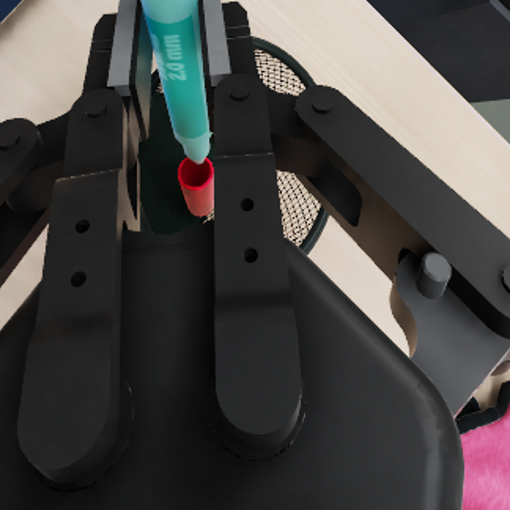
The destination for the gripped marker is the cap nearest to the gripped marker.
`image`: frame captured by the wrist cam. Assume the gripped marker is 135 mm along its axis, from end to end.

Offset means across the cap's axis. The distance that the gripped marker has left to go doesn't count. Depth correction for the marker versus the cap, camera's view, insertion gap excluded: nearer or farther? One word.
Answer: nearer

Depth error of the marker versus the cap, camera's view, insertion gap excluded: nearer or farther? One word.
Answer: farther

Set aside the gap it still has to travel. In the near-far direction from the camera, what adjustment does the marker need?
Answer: Move it nearer the camera.

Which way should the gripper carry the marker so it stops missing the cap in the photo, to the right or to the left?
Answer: It should carry it to the left.

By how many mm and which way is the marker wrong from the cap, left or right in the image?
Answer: 2.5 mm right

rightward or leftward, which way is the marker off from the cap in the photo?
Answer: rightward
